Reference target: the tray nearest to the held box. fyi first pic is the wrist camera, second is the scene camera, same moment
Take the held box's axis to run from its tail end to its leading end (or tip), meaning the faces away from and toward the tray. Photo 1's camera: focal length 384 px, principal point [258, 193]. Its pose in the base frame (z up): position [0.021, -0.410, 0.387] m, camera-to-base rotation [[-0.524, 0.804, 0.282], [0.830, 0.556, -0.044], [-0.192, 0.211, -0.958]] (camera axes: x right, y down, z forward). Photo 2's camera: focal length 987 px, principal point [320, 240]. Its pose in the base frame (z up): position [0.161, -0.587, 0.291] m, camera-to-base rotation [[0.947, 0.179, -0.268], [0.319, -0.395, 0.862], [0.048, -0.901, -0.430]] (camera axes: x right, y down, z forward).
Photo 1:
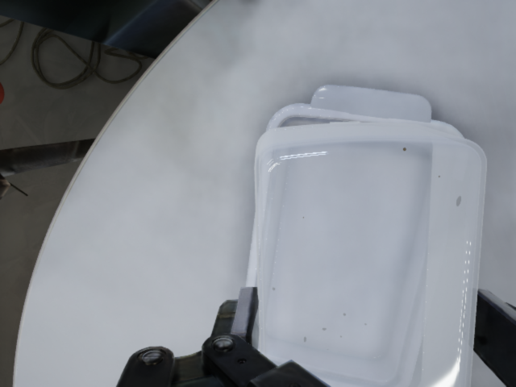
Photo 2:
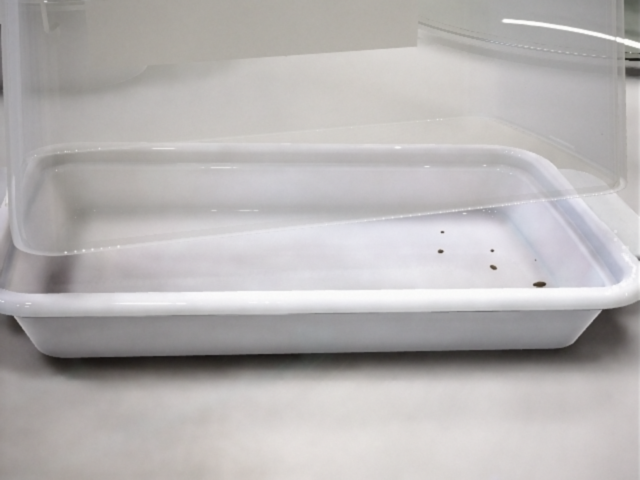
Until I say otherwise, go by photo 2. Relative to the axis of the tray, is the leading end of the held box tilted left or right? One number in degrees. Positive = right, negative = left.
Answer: +4
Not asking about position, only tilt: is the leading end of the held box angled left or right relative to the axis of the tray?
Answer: right
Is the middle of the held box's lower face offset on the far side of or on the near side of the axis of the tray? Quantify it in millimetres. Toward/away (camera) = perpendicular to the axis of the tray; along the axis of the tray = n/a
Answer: far side, 0.7 mm
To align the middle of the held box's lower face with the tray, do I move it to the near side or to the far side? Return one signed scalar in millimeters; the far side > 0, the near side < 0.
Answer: -0.7
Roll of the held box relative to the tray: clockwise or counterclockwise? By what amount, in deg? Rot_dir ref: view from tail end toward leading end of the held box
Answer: counterclockwise, 9 degrees
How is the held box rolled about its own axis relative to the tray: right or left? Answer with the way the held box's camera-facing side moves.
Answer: right
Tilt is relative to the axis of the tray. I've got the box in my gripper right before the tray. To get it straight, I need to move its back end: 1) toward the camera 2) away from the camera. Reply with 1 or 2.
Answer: 1
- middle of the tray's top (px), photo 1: [340, 261]
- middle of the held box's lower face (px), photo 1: [342, 268]
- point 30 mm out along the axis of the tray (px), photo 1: [341, 285]
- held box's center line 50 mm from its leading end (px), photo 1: [360, 314]
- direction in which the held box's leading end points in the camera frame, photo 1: [0.08, -0.17, 0.98]
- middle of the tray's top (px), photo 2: [305, 207]
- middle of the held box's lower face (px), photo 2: [305, 172]
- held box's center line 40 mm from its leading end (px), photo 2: [300, 15]
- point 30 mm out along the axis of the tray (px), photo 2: [310, 97]
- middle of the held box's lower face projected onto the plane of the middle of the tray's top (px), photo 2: [303, 206]
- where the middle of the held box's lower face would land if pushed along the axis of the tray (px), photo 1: [342, 261]
